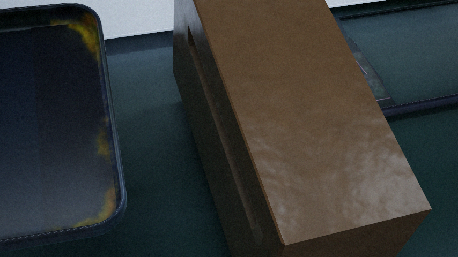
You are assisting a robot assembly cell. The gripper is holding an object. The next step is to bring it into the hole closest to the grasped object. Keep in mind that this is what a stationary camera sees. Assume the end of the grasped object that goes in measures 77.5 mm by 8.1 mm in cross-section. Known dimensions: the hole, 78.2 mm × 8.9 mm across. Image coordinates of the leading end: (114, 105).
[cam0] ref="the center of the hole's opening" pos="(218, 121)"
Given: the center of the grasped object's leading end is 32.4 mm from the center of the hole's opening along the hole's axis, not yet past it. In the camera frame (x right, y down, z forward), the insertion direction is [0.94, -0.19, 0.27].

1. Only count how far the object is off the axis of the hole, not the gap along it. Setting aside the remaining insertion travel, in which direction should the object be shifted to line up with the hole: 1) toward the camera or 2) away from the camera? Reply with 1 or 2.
2
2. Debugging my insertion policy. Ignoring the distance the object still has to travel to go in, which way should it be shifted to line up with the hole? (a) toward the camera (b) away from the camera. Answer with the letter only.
b
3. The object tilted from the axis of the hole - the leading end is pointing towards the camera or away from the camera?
towards
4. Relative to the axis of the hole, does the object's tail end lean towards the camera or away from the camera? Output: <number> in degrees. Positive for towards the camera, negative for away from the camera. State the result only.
-3.9
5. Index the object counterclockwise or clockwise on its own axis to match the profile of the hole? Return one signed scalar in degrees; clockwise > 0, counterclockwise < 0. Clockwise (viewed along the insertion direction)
-0.9
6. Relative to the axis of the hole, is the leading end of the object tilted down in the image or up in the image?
down
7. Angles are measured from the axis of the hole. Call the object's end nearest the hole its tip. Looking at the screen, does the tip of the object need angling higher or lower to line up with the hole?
Higher
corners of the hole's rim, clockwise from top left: (188, 24), (256, 219), (252, 232), (187, 42)
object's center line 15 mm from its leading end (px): (59, 112)
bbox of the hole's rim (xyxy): [187, 24, 256, 232]
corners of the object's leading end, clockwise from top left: (99, 9), (102, 26), (131, 218), (128, 205)
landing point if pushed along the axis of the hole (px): (223, 87)
